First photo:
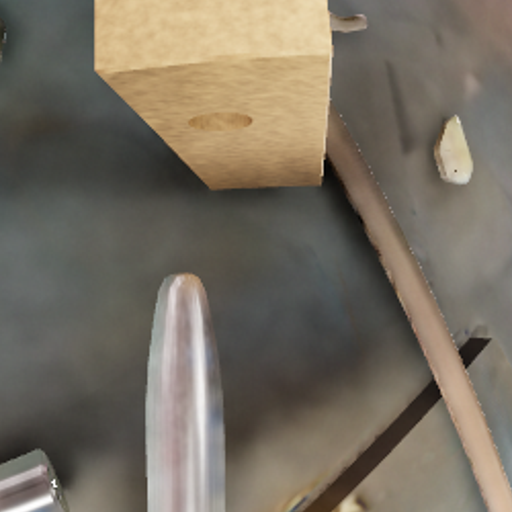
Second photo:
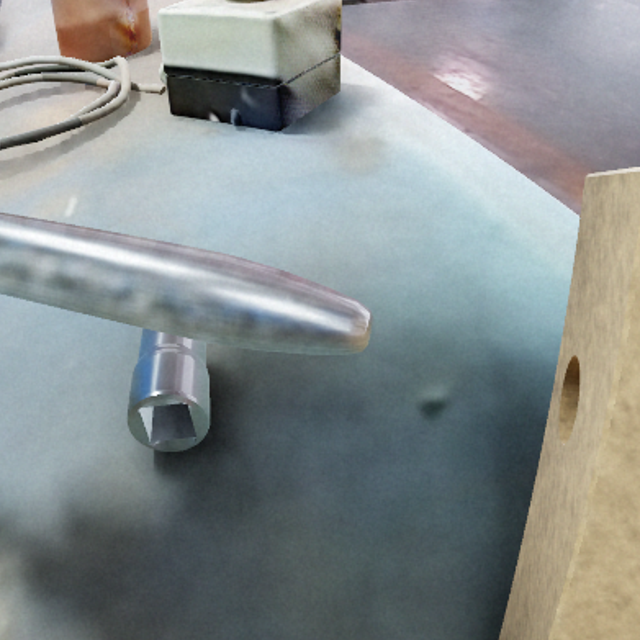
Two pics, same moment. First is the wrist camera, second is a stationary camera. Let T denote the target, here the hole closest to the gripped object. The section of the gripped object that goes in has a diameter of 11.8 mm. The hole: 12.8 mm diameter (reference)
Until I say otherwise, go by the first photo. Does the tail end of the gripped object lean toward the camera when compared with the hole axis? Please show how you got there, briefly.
If it were straight, the gripped object would be seen about 88° from end-on
It's seen about 82° from end-on
Its tail end leans 88 - 82 = 6° toward the camera, so its leading end points away from the camera
So: Yes
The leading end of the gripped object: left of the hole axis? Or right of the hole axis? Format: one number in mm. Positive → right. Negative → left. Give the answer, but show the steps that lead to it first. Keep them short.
Leading end at (181, 275), hole at (220, 122)
Gap along the axis ≈ 30.2 mm
Pushed straight in, it lands at (177, 119)
Its miss has a component of 43.4 px left
Scale that way ≈ 5.16 px/mm
Offset = 43.4 / 5.16 = 8.4 mm
So: -8.4
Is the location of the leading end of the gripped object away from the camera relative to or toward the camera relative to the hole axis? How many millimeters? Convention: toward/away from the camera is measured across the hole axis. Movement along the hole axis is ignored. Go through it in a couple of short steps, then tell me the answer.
The first photo: leading end at (181, 275), hole at (220, 122)
The second photo: leading end at (370, 331), hole at (569, 399)
Let g be the gap along the axis, d the offset away from the first photo's camera, and s the offset to the right in the first photo
s ≈ -8.4 mm
In the first photo it looks 28.0 mm out along the axis: 0.96 g + 0.29 d + 0.01 s = 28.0
In the second photo it looks -6.4 mm across the axis (down is positive): 0.89 d + 0.45 s = -6.4
Solving: g = 30.1 mm, d = -2.9 mm
So: 2.9 mm toward
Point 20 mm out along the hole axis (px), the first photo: (224, 221)
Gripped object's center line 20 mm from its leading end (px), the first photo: (183, 382)
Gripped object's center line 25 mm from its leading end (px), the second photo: (217, 298)
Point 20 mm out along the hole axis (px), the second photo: (430, 382)
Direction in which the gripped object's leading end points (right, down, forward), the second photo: [0.97, 0.22, -0.04]
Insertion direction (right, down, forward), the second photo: [0.99, 0.13, -0.08]
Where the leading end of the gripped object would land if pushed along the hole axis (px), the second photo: (566, 357)
